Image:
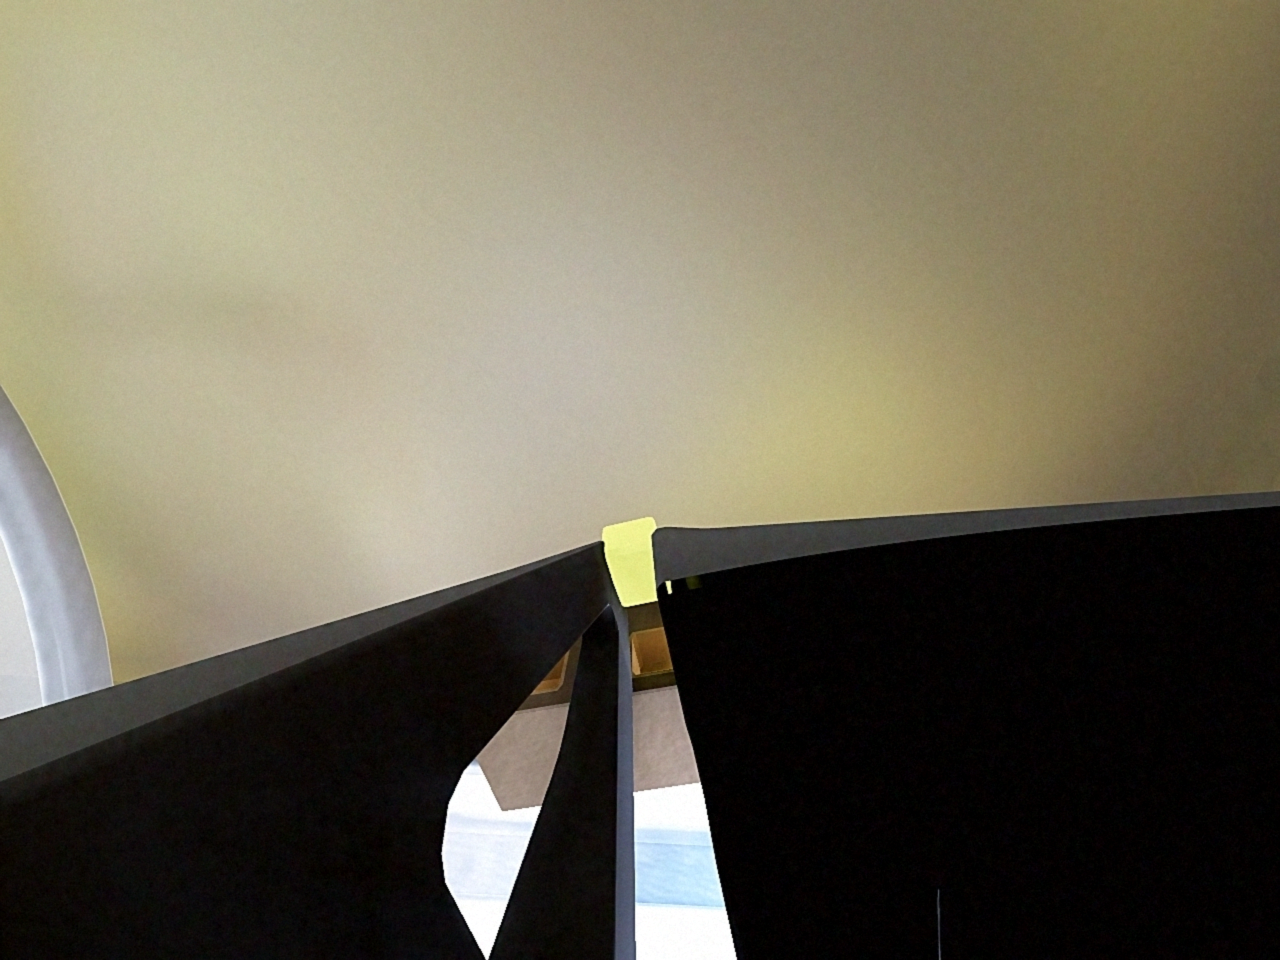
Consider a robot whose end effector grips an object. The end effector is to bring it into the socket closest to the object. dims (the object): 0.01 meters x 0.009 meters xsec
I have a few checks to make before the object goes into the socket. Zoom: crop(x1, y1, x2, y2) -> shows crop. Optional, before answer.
crop(510, 480, 740, 710)
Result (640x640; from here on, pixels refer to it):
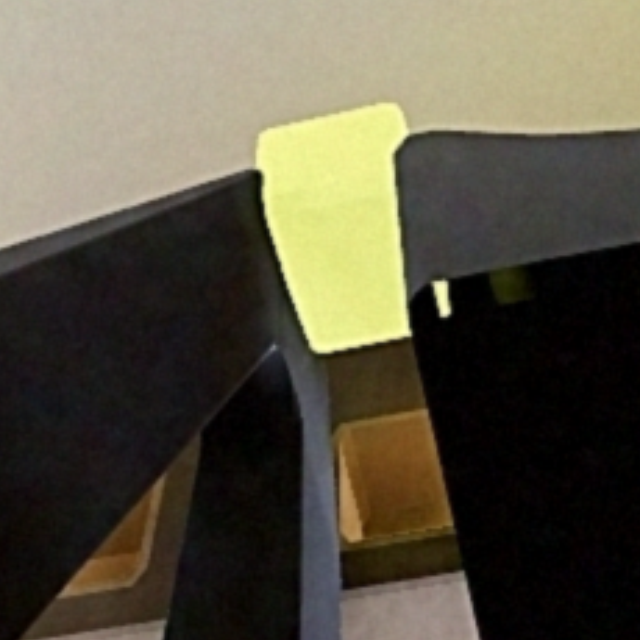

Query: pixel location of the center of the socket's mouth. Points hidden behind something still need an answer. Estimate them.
(421, 469)

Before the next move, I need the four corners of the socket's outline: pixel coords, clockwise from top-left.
(339, 429), (494, 403), (514, 515), (338, 544)

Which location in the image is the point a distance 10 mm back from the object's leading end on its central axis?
(341, 195)

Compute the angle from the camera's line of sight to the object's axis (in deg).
46 deg

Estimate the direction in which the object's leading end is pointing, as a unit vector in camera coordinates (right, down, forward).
[0.26, 0.83, 0.50]

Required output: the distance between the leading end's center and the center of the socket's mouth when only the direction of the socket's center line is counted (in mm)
11.4 mm

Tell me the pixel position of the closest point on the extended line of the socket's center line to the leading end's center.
(390, 337)

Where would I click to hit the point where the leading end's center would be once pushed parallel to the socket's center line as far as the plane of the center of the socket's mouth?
(409, 429)

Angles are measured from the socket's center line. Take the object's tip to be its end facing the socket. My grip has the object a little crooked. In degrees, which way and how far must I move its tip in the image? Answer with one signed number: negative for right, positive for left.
5°

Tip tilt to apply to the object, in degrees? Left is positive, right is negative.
+5°

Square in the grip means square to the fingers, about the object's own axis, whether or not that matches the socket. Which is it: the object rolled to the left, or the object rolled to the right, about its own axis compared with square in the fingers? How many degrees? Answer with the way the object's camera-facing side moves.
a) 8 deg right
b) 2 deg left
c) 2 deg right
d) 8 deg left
b

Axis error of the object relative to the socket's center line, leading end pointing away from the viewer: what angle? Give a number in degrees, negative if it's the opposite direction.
9

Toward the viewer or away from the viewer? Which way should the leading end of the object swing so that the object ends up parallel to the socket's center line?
toward

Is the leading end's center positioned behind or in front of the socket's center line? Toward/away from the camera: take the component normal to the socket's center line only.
behind
